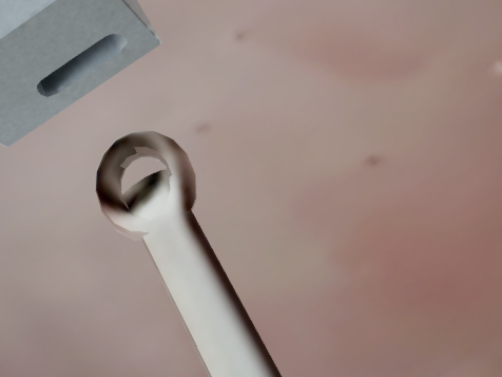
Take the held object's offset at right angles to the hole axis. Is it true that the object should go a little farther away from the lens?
Yes
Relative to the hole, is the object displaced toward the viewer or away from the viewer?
Toward the viewer
